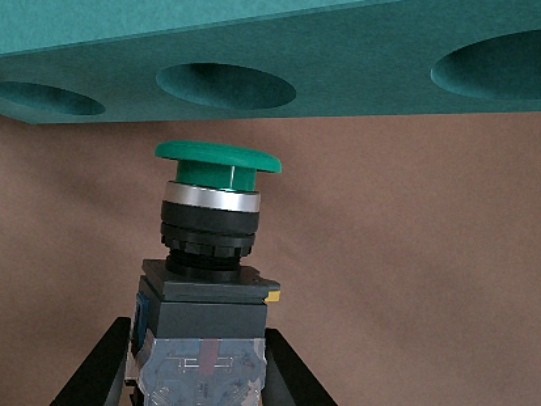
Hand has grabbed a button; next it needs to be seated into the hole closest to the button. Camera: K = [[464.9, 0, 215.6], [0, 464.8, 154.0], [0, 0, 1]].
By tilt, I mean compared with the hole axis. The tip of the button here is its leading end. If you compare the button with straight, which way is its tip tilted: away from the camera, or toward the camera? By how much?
Toward the camera, 7 degrees
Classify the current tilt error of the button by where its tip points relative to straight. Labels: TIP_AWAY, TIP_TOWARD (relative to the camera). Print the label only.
TIP_TOWARD
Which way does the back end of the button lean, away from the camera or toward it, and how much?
Away from the camera, 7 degrees.
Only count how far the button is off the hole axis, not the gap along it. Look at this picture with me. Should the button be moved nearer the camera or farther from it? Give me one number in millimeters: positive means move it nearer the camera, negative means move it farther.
+11 mm
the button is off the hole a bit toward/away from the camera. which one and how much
away, 11 mm
